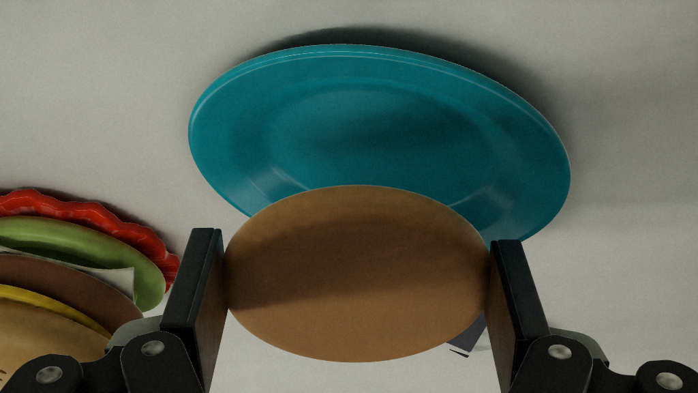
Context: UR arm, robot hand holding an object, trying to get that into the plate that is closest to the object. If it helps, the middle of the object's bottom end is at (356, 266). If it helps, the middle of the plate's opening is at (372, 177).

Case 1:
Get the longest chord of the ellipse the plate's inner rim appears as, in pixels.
347 px
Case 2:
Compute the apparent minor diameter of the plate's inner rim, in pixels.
183 px
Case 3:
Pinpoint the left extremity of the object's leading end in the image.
(226, 259)
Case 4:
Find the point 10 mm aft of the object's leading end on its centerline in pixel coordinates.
(356, 300)
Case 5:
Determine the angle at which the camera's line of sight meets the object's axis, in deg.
54°
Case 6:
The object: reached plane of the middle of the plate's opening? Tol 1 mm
no
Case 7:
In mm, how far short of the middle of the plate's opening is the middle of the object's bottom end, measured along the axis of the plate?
26.2 mm
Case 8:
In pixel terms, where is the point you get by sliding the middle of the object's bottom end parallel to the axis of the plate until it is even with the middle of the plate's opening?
(370, 177)
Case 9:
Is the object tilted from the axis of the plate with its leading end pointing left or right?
left
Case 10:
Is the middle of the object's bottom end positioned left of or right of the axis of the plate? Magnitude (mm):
left, 0.4 mm
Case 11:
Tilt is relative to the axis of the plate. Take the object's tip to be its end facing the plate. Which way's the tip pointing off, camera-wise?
Away from the camera.
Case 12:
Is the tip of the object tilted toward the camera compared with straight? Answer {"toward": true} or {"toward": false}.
{"toward": false}
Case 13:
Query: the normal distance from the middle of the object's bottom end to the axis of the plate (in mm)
0.4 mm
